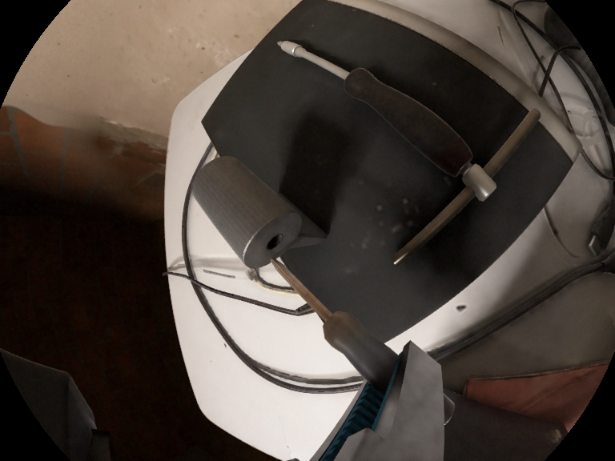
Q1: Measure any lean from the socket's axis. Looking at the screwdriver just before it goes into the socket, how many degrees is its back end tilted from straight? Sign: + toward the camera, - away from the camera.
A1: +4°

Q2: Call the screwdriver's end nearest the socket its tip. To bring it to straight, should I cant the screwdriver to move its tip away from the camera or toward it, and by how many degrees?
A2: Tip toward the camera, 4°

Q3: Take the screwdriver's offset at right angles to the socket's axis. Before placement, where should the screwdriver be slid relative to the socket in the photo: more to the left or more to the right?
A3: It should be slid more to the right.

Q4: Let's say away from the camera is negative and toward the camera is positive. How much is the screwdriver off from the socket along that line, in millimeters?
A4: -9.4 mm
